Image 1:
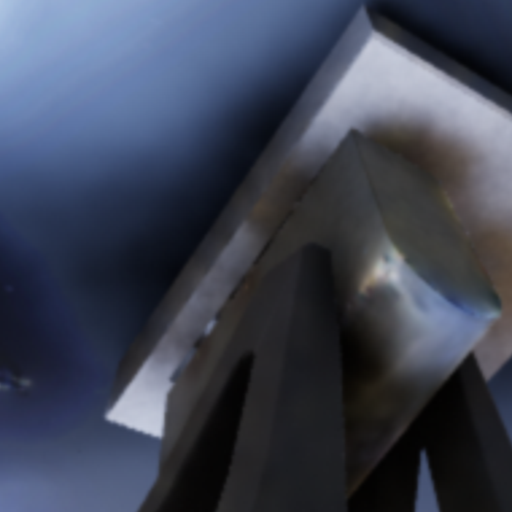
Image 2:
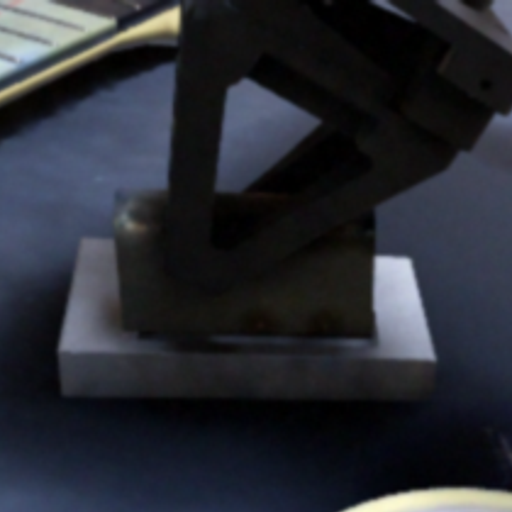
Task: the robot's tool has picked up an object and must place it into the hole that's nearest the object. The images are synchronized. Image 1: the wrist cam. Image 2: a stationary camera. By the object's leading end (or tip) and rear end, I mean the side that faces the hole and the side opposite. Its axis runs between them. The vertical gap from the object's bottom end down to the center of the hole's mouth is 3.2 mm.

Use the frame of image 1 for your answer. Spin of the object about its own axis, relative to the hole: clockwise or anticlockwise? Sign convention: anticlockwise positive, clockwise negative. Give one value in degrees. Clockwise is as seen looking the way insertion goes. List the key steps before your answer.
Across its leading end, its midline runs from (250, 271) to (345, 307)
Matched to the hole, that would run from (250, 270) to (345, 308)
So it's rolled about 0°
Answer: 0
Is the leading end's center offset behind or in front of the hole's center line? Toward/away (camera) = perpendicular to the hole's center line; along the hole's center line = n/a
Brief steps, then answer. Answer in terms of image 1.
Image 1: leading end at (299, 290), hole at (301, 287)
Image 2: leading end at (253, 316), hole at (259, 324)
Let g be the gap along the axis, d the offset away from image 1's camera, and s the offset to the right in image 1
s ≈ -0.4 mm
In image 1 it looks 0.4 mm out along the axis: 0.66 g + 0.75 d = 0.4
In image 2 it looks -1.7 mm across the axis (right is positive): 0.82 d - 0.58 s = -1.7
Solving: g = 3.3 mm, d = -2.4 mm
Answer: in front
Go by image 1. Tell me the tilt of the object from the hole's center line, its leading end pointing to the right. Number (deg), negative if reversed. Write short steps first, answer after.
Leading end at (299, 290)
10 mm back along its center line: (305, 332)
If it were straight, that would be at (301, 332)
The difference has a component of 4.3 px to the right
At about 6.15 px/mm, that's 4.3 / 6.15 = 0.7 mm
Its rear end leans asin(0.7 / 10) = 4° that way, so its leading end points to the left
Answer: -4
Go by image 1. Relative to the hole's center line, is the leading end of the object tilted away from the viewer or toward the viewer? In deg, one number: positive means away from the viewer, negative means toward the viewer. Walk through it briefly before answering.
If it were straight, the object would be seen about 42° from end-on
It's seen about 42° from end-on
Its rear end leans 42 - 42 = 0°
Answer: 0
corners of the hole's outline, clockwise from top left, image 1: (351, 126), (451, 181), (260, 417), (166, 382)
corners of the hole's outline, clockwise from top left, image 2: (133, 299), (374, 310), (382, 347), (128, 339)
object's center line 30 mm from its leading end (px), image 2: (250, 216)
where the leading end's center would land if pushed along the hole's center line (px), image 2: (253, 326)
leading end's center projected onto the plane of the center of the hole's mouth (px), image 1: (299, 277)
